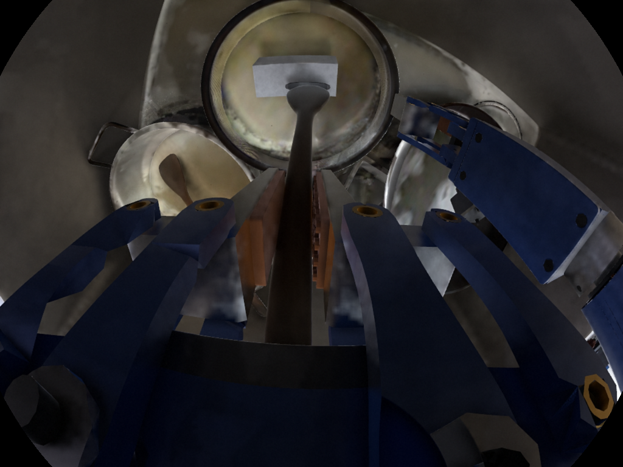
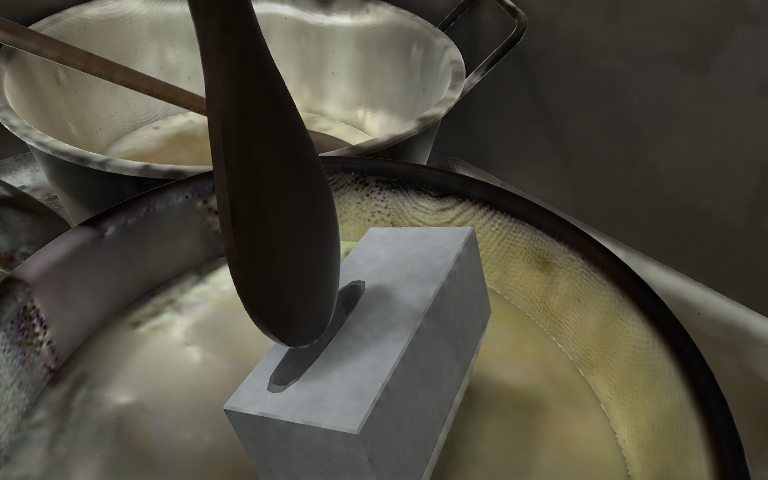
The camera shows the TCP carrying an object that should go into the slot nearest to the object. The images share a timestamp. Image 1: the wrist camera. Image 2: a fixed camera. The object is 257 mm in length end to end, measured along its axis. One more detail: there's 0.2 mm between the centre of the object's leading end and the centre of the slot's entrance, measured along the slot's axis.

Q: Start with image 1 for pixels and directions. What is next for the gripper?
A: Tilt the object's back end 4.7° to the far side, pivoting on its leading end. Shift the object 1.6 mm left. Then slide it straight in.
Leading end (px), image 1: [309, 86]
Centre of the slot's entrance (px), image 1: [307, 86]
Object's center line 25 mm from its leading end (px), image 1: [308, 94]
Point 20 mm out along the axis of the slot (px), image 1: [306, 93]
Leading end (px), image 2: [317, 333]
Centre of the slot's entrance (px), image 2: [321, 330]
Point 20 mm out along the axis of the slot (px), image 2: [296, 265]
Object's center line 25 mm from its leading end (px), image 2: [292, 251]
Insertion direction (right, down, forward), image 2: [0.25, 0.85, 0.47]
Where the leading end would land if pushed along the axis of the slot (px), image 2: [317, 334]
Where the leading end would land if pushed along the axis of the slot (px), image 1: [309, 86]
